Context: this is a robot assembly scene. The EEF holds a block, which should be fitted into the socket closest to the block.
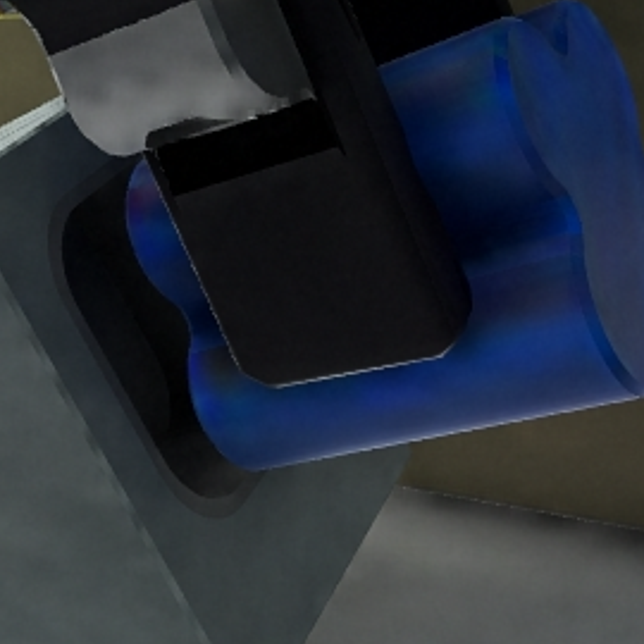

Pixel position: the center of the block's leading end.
[240, 289]
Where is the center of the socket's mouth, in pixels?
[192, 310]
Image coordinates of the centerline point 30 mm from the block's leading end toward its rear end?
[508, 212]
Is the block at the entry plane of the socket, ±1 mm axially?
no
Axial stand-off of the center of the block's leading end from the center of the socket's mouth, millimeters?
7 mm
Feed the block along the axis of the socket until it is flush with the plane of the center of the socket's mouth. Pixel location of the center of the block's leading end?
[191, 307]
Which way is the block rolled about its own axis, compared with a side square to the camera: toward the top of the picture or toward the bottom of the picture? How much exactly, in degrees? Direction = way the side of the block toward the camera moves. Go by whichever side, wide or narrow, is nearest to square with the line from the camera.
down, 7°
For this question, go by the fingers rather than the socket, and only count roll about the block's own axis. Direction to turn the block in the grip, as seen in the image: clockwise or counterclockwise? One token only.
counterclockwise
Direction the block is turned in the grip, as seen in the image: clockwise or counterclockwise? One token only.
clockwise
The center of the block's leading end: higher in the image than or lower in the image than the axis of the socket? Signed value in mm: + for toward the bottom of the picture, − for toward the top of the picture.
0
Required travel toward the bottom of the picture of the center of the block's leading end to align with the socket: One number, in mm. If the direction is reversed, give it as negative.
0
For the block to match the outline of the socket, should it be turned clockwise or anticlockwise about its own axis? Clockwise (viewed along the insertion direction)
anticlockwise
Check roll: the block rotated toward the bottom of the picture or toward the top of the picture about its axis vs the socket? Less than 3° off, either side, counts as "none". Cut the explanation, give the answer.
up
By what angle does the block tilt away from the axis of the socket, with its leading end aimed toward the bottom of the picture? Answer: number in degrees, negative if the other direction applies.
-4
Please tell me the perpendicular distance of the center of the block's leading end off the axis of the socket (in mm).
0 mm
